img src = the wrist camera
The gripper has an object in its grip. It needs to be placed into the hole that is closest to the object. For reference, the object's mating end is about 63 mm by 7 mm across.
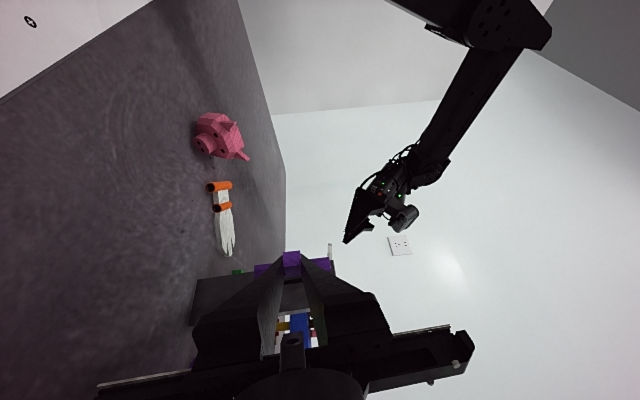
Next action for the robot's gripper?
Swing the object's back end 7.1 degrees to the left, pivoting on its leading end. Shift the object 7.7 mm to the left and 1.5 mm toward the top of the picture. Then slide it straight in.
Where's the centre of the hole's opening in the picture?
(289, 279)
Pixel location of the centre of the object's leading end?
(294, 279)
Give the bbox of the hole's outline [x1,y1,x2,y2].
[261, 271, 317, 288]
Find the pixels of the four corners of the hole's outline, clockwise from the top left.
(261, 279), (316, 271), (317, 280), (261, 288)
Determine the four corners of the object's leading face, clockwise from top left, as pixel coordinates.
(267, 281), (320, 274), (321, 278), (267, 284)
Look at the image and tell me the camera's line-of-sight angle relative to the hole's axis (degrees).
15.7
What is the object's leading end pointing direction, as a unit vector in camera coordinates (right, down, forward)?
[-0.08, 0.54, 0.83]
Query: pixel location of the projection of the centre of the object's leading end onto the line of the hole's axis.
(288, 278)
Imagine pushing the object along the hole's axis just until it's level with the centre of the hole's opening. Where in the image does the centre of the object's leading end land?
(295, 281)
